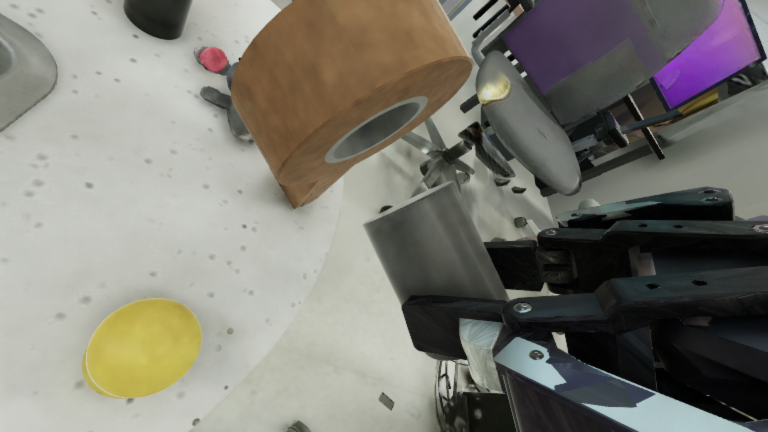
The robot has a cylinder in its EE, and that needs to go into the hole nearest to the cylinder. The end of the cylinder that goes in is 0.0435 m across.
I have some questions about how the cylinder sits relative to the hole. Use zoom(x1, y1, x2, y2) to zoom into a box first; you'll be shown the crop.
zoom(260, 100, 540, 380)
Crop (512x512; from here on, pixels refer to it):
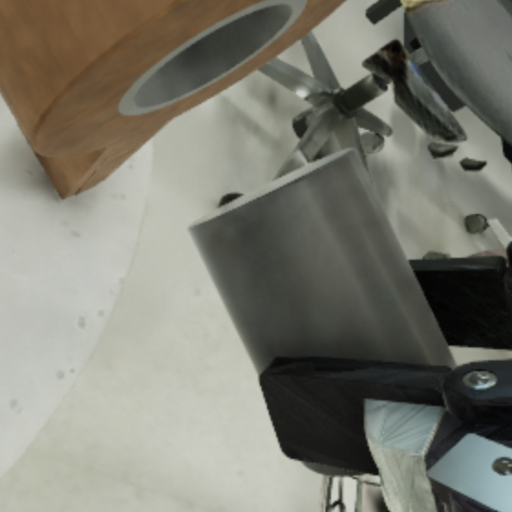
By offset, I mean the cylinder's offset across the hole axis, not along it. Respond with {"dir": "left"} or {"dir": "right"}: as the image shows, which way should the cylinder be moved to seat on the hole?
{"dir": "right"}
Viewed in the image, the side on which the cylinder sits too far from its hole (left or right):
Left
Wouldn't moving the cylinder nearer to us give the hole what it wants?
No
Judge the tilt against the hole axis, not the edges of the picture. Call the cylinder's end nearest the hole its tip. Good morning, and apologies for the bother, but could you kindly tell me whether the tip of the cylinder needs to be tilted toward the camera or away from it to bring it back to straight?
Away
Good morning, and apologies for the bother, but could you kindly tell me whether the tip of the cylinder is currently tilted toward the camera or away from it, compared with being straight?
Toward
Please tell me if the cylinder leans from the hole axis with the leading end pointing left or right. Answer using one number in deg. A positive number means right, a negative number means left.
4.5
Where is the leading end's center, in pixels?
[268, 186]
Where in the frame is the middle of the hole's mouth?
[213, 59]
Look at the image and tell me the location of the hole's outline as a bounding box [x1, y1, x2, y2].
[133, 4, 292, 107]
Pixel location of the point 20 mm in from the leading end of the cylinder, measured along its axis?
[305, 262]
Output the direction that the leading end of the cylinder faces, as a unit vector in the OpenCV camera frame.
[-0.44, -0.90, -0.06]
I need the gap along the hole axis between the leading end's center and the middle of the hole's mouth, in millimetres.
34 mm
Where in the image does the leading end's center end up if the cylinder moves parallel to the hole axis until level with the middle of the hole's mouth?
[196, 62]
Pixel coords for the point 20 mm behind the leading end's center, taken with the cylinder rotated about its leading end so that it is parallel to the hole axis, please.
[311, 260]
